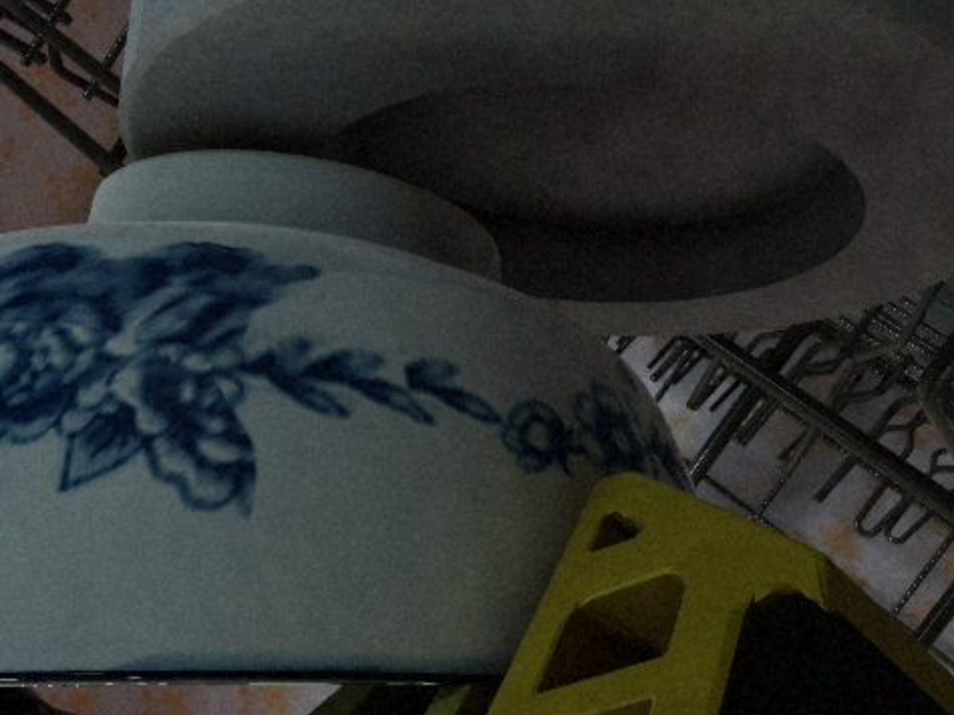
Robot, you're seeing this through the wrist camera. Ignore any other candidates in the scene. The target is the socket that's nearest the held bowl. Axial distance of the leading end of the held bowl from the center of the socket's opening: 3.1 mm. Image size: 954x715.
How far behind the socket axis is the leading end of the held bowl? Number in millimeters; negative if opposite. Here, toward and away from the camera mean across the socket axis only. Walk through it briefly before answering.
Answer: Leading end at [308, 235], socket at [591, 220]
Gap along the axis ≈ 3.1 mm
Pushed straight in, it lands at [310, 212]
Its miss has a component of 23.0 px away from the viewer
Scale that way ≈ 2.9 px/mm
Offset = 23.0 / 2.9 = 7.9 mm
Final answer: 7.9
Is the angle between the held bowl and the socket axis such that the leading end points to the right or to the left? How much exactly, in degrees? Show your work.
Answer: Leading end at [308, 235]
50 mm back along its center line: [268, 628]
If it were straight, that would be at [272, 628]
The difference has a component of 2.0 px to the left
At about 8.71 px/mm, that's 2.0 / 8.71 = 0.2 mm
Its rear end leans asin(0.2 / 50) = 0° that way
Final answer: 0°
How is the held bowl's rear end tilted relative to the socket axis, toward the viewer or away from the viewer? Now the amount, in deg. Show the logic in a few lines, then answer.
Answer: If it were straight, the held bowl would be seen about 70° from end-on
It's seen about 69° from end-on
Its rear end leans 70 - 69 = 1° toward the viewer, so its leading end points away from the viewer
Final answer: toward, 1°
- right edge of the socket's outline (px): [844, 248]
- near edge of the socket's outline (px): [647, 87]
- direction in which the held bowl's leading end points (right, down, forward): [0.03, -0.98, 0.20]
